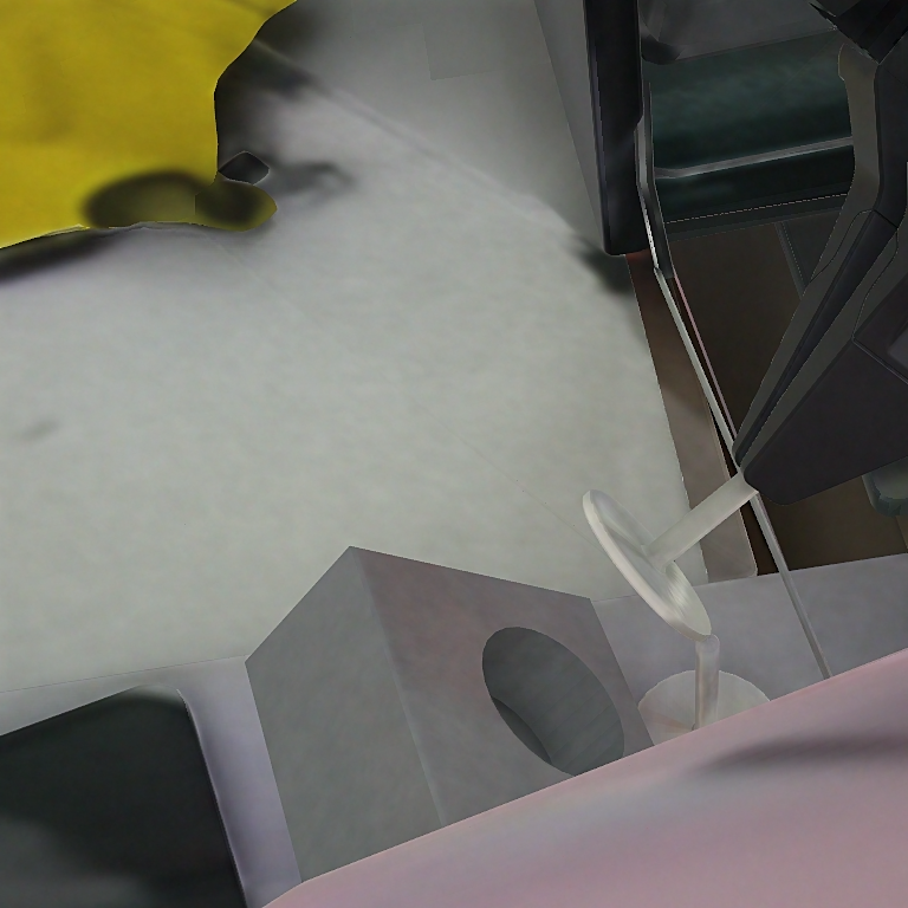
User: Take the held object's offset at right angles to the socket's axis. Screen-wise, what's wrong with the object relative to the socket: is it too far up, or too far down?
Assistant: It's too far up on the screen.

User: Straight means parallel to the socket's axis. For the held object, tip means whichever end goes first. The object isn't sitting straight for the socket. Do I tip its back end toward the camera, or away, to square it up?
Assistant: Toward

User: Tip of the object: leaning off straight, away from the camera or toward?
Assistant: Toward

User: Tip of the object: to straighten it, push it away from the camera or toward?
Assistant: Away
